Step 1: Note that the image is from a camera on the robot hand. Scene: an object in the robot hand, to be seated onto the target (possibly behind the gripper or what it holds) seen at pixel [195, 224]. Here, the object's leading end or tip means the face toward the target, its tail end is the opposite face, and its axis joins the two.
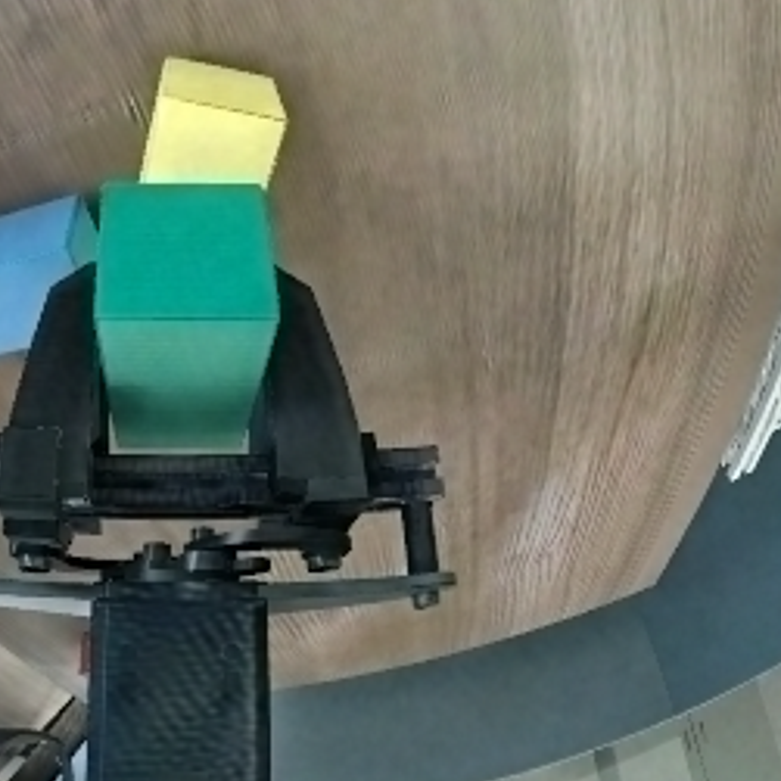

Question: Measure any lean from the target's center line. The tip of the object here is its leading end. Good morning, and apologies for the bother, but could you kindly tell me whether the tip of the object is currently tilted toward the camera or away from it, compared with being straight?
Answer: Toward

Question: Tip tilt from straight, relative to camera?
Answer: 19° toward the camera.

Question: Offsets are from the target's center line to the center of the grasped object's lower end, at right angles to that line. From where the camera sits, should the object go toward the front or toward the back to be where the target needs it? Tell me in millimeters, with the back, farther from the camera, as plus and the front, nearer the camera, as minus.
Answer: -1.9 mm

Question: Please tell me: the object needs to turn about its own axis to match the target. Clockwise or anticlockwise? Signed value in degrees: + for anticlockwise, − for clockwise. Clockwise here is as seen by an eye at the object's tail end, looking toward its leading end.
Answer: -11

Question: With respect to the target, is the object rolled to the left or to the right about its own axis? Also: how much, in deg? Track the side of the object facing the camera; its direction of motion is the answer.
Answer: 11° left

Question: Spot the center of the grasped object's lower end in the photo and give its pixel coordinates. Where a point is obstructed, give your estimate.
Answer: [180, 276]

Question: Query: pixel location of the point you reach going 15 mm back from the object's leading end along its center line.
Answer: [181, 336]

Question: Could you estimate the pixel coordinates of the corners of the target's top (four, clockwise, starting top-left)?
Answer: [160, 92], [291, 119], [222, 329], [115, 311]

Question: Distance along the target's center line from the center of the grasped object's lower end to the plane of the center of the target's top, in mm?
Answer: 17.9 mm

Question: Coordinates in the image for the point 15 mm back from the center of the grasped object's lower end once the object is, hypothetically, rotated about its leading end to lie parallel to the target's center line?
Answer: [181, 321]

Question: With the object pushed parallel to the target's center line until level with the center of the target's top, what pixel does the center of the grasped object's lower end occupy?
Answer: [180, 231]
